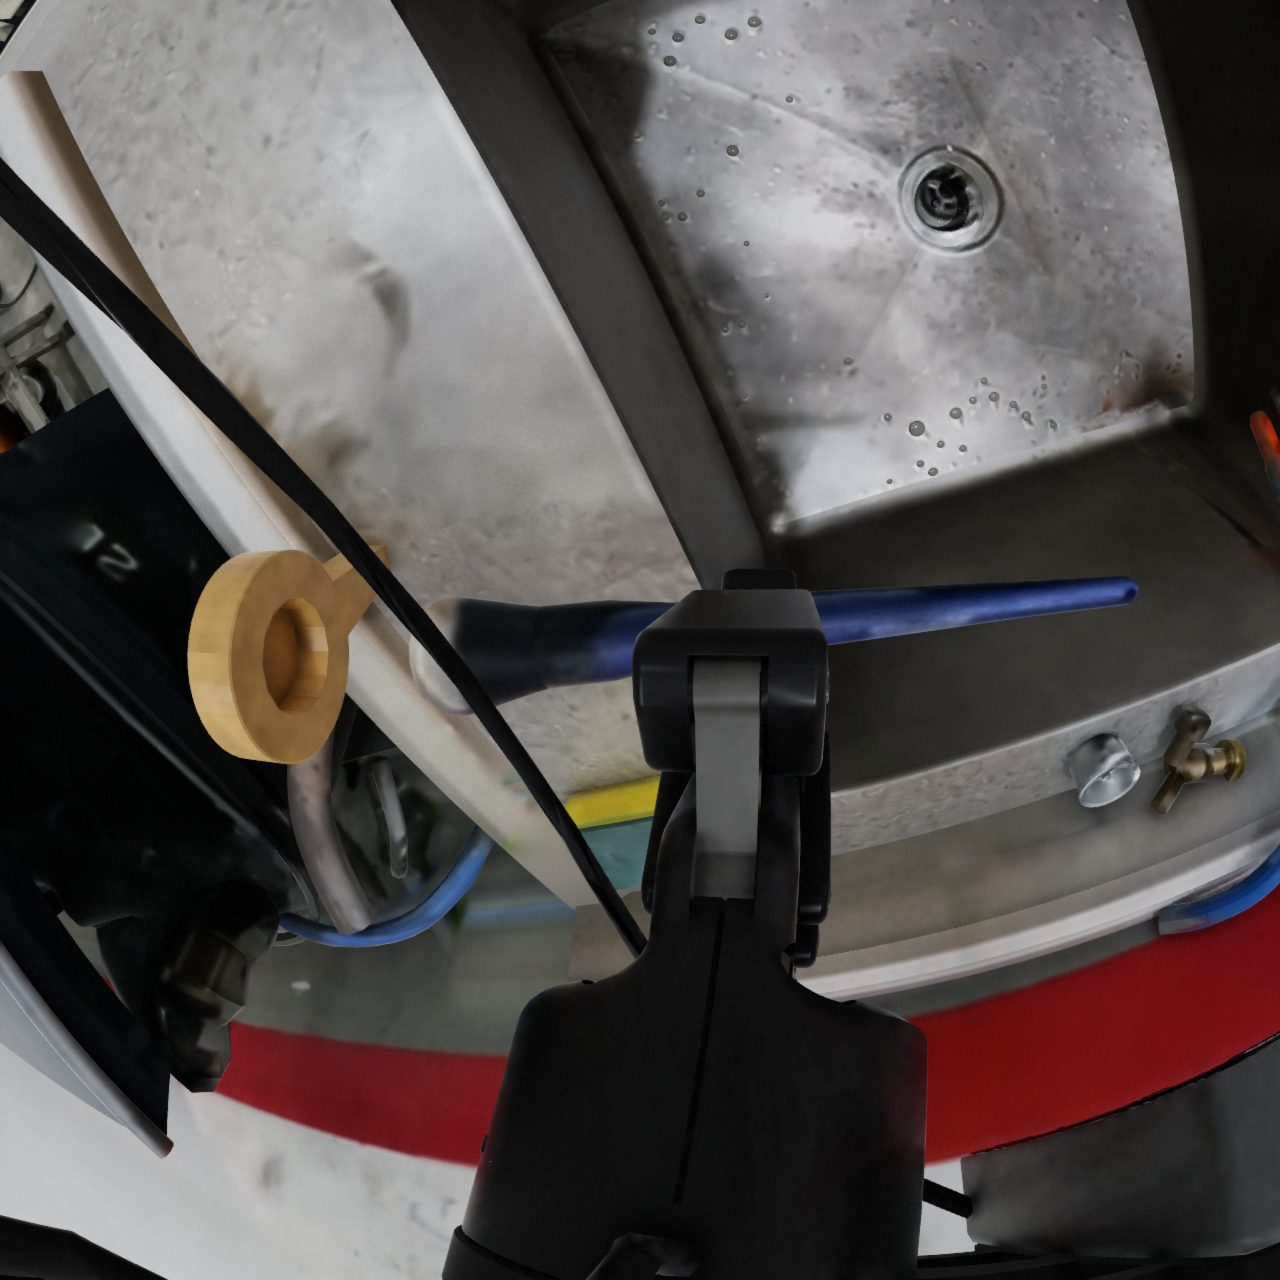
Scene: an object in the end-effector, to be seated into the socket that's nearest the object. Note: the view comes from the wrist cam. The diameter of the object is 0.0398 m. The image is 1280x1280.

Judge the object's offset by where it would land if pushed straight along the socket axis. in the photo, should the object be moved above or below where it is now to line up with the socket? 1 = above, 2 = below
2

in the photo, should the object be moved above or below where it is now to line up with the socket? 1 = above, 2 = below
2

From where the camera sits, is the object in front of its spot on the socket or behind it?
behind

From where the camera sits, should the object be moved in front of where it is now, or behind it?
in front

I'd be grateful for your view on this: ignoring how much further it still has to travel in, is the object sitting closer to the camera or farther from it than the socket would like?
farther

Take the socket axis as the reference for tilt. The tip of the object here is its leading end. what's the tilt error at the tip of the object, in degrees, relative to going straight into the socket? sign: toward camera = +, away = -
-3.7°

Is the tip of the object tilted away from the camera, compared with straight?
Yes

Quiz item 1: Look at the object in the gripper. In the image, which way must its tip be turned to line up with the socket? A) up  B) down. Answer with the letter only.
A

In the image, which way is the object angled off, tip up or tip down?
Tip down

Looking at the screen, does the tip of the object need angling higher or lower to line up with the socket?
Higher
